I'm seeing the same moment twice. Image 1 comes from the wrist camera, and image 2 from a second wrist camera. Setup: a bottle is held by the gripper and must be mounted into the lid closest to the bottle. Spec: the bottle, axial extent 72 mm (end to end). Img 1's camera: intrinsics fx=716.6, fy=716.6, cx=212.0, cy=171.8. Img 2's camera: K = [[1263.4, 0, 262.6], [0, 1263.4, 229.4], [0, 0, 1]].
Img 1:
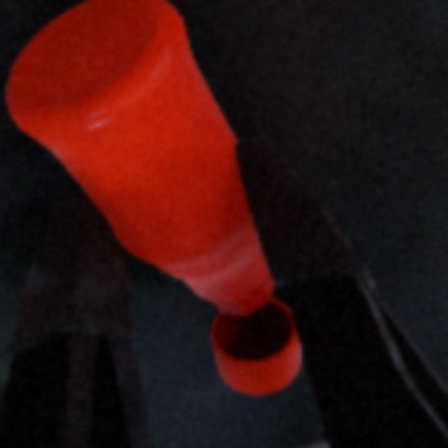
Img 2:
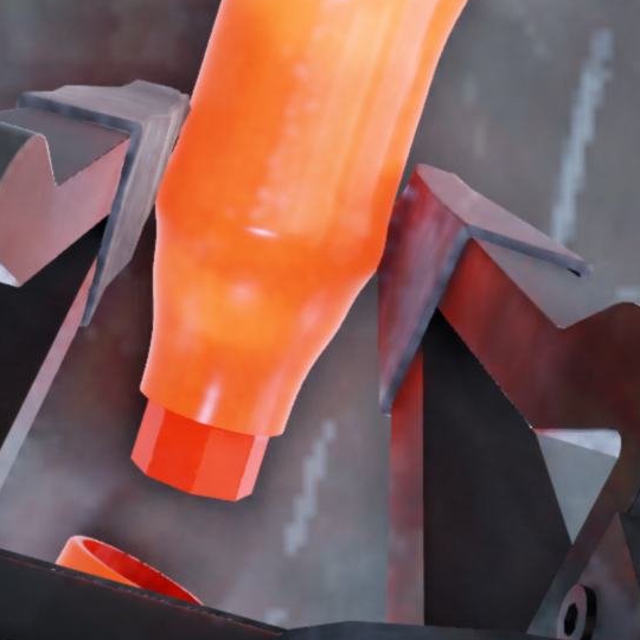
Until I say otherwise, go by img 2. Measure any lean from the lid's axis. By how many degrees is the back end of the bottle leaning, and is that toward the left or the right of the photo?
12°, toward the left.

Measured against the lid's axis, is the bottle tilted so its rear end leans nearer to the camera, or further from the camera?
nearer

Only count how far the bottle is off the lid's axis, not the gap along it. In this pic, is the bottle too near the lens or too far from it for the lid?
Too far

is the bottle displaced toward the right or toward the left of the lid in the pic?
toward the left
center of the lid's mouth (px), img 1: (253, 328)
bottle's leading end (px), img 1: (243, 284)
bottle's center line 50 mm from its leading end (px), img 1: (145, 138)
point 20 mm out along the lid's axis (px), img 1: (242, 267)
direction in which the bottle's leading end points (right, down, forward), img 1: [0.37, 0.61, 0.70]
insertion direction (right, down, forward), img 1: [0.15, 0.78, 0.60]
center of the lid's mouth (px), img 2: (142, 575)
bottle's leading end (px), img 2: (191, 476)
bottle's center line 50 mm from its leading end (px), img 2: (309, 96)
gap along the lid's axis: 13 mm
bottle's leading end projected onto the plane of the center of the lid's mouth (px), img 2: (137, 570)
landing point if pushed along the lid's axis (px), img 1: (250, 324)

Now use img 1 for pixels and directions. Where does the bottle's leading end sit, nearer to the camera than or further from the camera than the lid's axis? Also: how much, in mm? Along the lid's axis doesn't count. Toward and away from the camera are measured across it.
further, 1 mm

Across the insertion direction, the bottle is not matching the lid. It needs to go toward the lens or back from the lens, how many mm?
Toward the lens, 1 mm.
